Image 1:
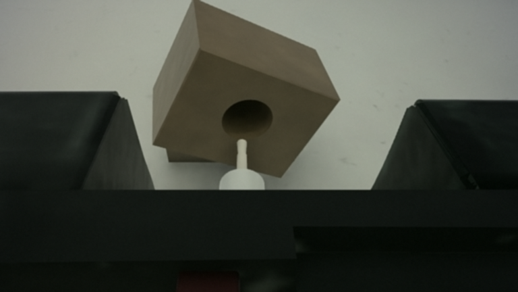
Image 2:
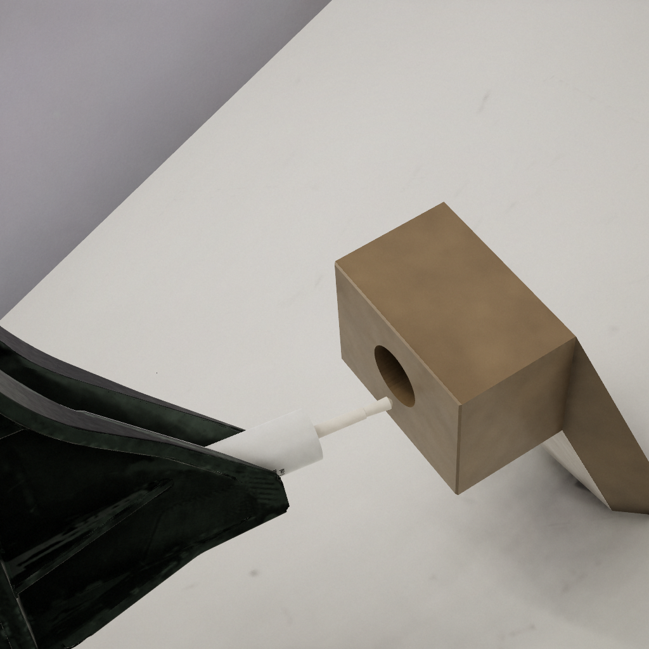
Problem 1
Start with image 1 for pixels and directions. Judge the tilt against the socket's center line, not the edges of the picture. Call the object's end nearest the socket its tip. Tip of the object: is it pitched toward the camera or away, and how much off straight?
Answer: Away, 6°
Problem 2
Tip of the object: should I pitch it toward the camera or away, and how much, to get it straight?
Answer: Toward, 6°
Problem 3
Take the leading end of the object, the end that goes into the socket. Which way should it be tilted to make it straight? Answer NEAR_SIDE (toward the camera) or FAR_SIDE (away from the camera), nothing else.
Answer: NEAR_SIDE
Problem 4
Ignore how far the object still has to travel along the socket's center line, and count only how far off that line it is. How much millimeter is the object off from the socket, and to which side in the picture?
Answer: 3.8 mm to the left
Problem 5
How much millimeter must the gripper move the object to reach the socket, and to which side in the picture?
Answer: 3.8 mm to the right
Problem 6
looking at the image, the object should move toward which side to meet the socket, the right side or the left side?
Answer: the right side
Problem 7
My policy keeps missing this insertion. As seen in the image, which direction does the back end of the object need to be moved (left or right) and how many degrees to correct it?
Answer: Right, 7 degrees
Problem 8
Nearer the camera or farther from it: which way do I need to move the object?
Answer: Nearer the camera.
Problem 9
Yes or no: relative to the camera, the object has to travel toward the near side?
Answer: Yes
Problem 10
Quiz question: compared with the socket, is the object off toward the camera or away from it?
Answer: Away from it
